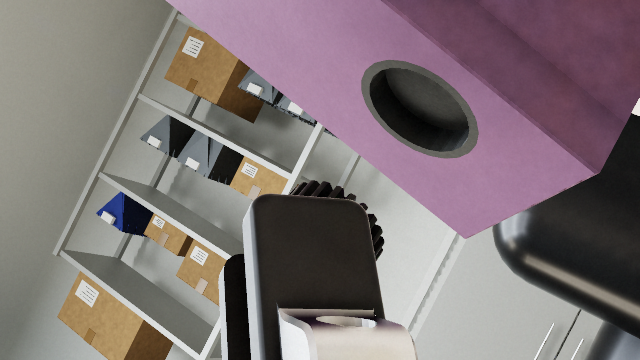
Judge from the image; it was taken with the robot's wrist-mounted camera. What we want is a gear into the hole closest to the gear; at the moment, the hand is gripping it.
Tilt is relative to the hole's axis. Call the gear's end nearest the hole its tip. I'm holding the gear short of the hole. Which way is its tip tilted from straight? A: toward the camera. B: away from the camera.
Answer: B
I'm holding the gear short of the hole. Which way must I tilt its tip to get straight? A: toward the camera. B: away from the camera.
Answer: A
